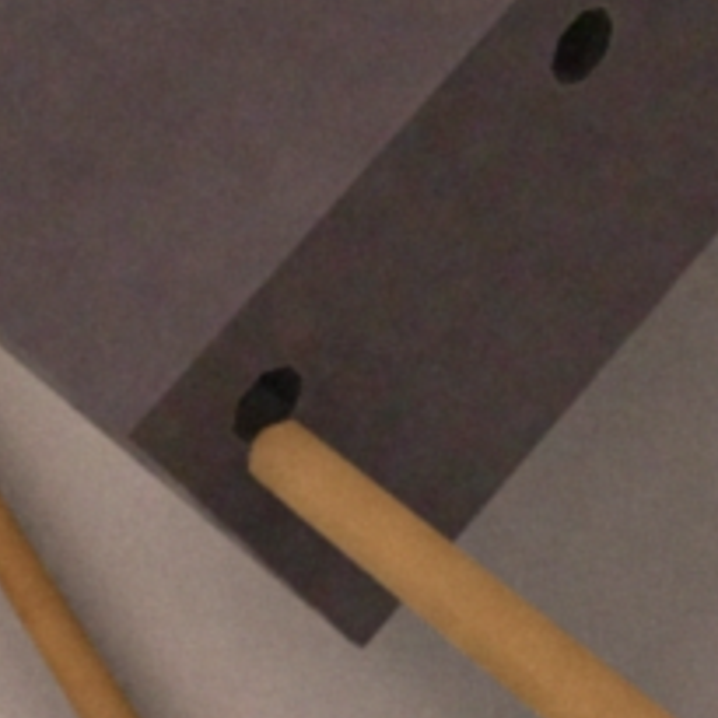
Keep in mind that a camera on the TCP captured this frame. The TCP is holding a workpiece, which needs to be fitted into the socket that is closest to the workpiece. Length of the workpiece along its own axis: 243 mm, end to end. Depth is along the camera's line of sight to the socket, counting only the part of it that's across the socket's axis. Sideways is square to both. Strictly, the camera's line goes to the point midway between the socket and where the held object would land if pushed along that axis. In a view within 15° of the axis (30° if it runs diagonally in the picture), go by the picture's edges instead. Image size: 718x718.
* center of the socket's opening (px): (267, 404)
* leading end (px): (266, 442)
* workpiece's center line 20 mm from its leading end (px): (475, 611)
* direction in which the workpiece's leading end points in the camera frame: [-0.72, -0.51, 0.47]
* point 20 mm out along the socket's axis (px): (474, 568)
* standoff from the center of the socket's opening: 1.4 mm
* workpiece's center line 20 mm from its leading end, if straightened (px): (473, 609)

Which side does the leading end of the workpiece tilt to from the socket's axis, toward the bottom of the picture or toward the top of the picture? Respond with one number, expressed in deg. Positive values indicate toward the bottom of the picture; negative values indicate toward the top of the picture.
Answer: 0
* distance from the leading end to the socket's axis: 2.1 mm
